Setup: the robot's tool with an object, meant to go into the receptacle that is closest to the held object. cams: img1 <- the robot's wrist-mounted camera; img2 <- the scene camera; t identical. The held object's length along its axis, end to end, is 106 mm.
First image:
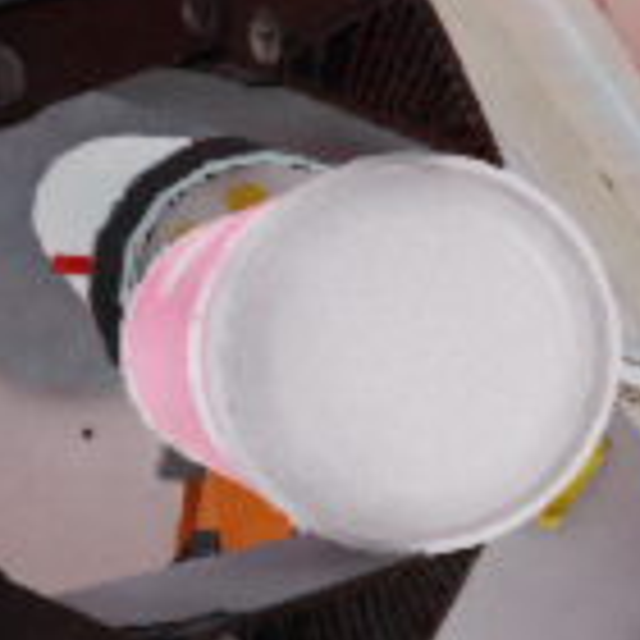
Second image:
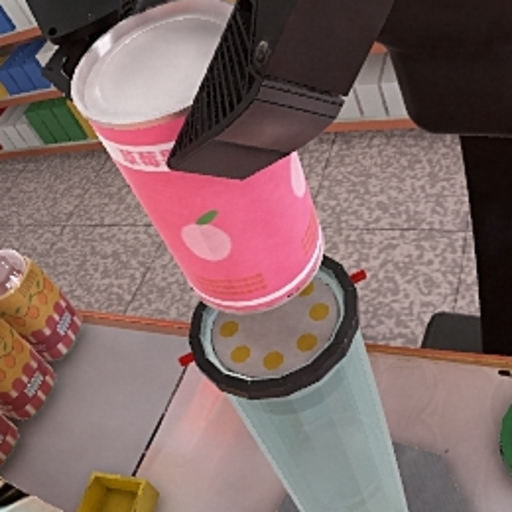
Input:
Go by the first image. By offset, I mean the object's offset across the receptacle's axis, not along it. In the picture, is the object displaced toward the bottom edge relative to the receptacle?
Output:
Yes
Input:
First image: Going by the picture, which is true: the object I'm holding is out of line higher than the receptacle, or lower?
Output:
lower
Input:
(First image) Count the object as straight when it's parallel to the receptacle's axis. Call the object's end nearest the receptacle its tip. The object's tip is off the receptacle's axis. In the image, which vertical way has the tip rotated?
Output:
Down
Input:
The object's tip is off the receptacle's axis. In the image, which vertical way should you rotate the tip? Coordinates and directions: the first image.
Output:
Up
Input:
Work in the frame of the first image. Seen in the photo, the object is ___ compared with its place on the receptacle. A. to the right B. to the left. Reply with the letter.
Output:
B
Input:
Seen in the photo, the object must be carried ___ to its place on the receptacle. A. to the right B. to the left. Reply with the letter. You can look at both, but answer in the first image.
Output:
A
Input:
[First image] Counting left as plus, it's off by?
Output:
7.0 mm
